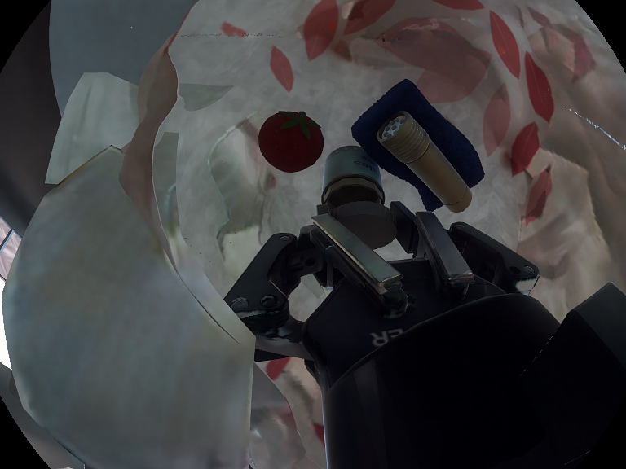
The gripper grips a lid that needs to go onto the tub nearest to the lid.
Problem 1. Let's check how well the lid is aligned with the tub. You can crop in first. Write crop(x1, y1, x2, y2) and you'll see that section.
crop(290, 140, 410, 260)
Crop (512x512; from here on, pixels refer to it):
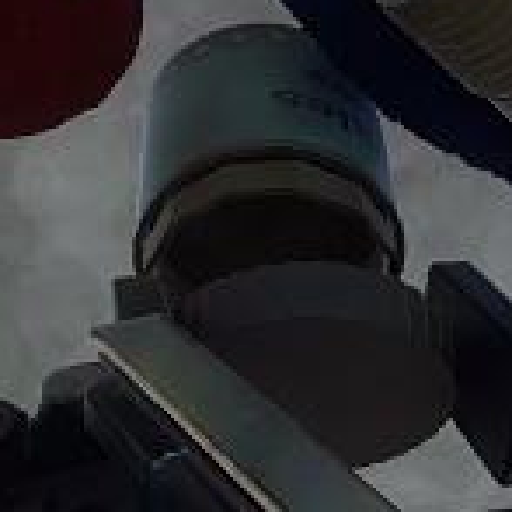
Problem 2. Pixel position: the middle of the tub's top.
(271,290)
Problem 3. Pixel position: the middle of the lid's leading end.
(304,353)
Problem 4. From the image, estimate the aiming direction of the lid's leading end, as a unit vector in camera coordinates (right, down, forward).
[0.08, -0.86, 0.50]
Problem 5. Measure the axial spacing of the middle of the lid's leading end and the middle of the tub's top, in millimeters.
9.1 mm
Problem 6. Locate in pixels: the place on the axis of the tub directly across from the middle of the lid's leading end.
(273,329)
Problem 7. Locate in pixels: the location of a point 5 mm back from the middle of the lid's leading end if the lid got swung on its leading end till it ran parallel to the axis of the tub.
(305,376)
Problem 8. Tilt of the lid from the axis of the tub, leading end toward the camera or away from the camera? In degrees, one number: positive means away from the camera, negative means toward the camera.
-10.2
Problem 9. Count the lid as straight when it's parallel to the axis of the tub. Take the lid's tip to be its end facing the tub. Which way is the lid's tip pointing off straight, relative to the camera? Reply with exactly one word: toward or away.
toward
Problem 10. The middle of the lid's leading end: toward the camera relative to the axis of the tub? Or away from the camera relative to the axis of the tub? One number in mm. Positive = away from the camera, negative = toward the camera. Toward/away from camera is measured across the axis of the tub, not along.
6.0
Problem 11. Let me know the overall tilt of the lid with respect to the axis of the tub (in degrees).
10.3 deg
